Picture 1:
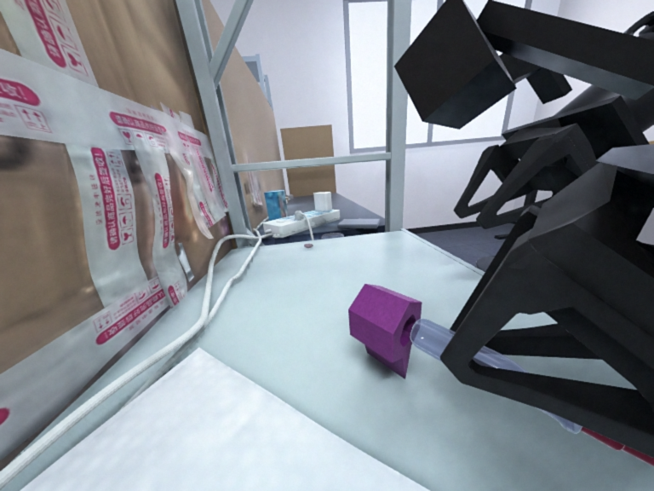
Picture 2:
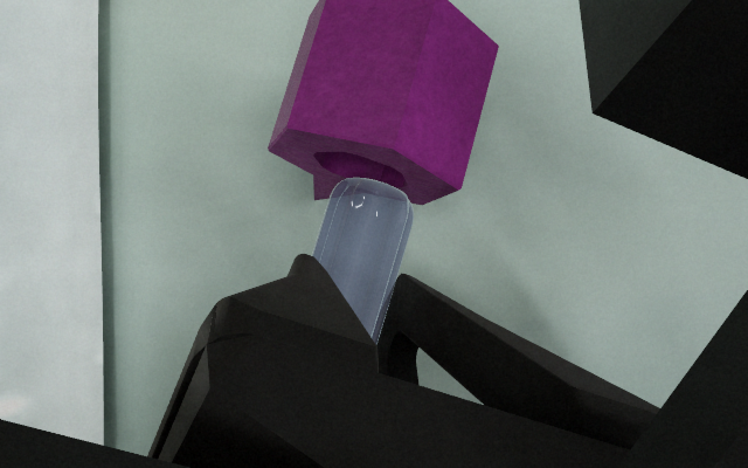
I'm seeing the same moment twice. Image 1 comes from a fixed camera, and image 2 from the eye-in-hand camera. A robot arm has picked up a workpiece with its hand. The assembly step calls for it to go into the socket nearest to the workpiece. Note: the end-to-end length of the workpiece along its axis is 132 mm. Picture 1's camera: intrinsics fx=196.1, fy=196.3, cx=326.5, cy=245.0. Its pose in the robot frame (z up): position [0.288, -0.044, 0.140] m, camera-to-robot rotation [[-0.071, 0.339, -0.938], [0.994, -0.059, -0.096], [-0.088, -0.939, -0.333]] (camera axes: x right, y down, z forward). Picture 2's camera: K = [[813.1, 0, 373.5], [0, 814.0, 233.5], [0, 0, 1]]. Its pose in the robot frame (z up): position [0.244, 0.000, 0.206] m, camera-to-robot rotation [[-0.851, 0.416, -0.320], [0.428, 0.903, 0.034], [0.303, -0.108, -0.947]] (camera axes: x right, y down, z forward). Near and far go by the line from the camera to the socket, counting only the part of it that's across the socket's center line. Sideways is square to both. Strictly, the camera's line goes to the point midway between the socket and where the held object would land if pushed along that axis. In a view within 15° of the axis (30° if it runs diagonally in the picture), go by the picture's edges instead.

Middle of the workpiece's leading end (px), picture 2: (379, 184)
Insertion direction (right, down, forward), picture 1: [-0.68, -0.19, 0.71]
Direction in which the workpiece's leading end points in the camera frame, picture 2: [0.28, -0.94, 0.18]
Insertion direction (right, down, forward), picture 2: [0.27, -0.94, 0.19]
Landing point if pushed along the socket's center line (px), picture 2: (380, 179)
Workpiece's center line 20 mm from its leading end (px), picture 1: (448, 346)
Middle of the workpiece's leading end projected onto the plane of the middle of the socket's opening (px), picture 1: (411, 328)
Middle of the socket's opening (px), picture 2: (360, 170)
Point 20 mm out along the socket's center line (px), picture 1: (443, 348)
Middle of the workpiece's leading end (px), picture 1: (413, 329)
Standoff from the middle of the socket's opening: 1 mm
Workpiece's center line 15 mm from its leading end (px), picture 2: (359, 250)
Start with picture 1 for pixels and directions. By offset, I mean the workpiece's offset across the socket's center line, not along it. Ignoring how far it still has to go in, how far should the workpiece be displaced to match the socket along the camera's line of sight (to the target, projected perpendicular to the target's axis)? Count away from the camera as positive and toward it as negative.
-5 mm
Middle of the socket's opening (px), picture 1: (408, 330)
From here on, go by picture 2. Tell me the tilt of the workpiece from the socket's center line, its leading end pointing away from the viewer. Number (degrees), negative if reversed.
-0.8
